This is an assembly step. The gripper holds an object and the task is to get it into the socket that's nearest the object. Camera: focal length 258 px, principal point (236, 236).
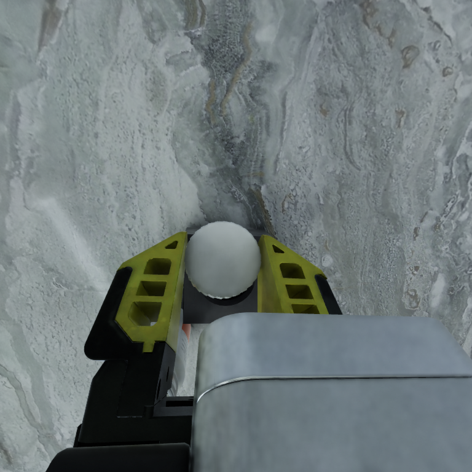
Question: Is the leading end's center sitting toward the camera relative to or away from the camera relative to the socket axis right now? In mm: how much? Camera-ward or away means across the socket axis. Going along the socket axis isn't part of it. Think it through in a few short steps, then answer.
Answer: Leading end at (221, 262), socket at (226, 279)
Gap along the axis ≈ 32.8 mm
Pushed straight in, it lands at (219, 247)
Its miss has a component of 32.3 px toward the camera
Scale that way ≈ 1.33 px/mm
Offset = 32.3 / 1.33 = 24.3 mm
=> Toward, 24.3 mm
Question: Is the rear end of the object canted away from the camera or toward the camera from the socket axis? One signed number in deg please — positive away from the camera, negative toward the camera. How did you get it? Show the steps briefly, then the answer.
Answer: Leading end at (221, 262)
10 mm back along its center line: (222, 259)
If it were straight, that would be at (222, 268)
The difference has a component of 7.9 px toward the camera
At about 1.75 px/mm, that's 7.9 / 1.75 = 4.5 mm
Its rear end leans asin(4.5 / 10) = 27° that way, so its leading end points away from the camera
=> -27
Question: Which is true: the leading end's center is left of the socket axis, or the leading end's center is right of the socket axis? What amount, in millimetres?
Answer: Left, 1.8 mm
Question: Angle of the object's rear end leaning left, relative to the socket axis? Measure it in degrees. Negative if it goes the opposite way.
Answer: -6
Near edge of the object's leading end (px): (213, 228)
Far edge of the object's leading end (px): (229, 298)
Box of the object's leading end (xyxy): [185, 228, 256, 298]
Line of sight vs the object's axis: 10°
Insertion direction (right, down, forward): [-0.10, -0.21, 0.97]
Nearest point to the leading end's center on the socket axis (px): (230, 299)
